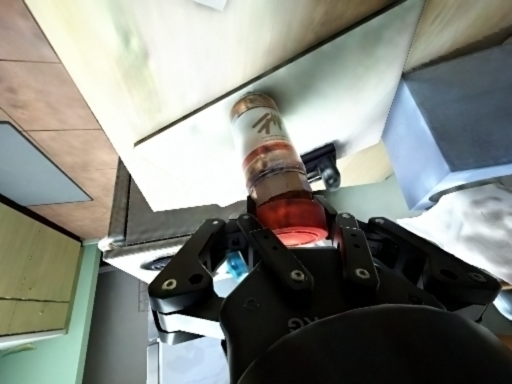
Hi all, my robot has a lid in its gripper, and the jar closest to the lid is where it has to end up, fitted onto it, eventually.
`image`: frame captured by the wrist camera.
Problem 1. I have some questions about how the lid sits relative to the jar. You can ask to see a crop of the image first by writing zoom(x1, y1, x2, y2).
zoom(230, 150, 350, 270)
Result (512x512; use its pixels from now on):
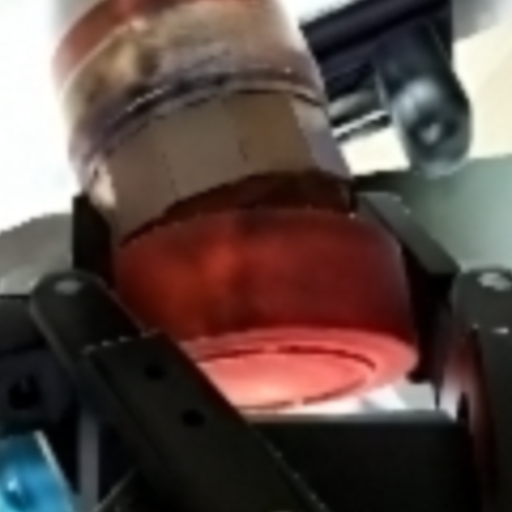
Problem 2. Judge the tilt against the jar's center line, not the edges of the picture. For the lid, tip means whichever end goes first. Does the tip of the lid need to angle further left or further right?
Further left
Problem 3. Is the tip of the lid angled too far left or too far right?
Too far right
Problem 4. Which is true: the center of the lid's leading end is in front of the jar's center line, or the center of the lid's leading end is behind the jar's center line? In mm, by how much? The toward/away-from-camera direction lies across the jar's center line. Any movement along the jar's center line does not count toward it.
behind, 1.2 mm
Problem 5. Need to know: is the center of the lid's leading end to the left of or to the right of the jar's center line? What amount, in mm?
left, 0.2 mm
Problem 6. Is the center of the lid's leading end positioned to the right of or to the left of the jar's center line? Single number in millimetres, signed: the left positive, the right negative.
0.2
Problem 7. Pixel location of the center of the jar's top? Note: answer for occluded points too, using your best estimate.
x=235, y=238
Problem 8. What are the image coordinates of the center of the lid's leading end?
x=246, y=274
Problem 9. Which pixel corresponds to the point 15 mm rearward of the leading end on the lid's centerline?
x=256, y=352
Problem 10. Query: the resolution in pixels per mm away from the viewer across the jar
2.0
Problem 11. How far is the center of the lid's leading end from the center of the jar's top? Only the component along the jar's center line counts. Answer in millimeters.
6.9 mm
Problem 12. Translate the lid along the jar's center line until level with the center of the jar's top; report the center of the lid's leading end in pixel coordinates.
x=235, y=241
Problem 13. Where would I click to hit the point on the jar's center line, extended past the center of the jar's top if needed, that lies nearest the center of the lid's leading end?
x=247, y=271
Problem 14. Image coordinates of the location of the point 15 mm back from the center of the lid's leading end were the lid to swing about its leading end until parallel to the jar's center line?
x=273, y=349
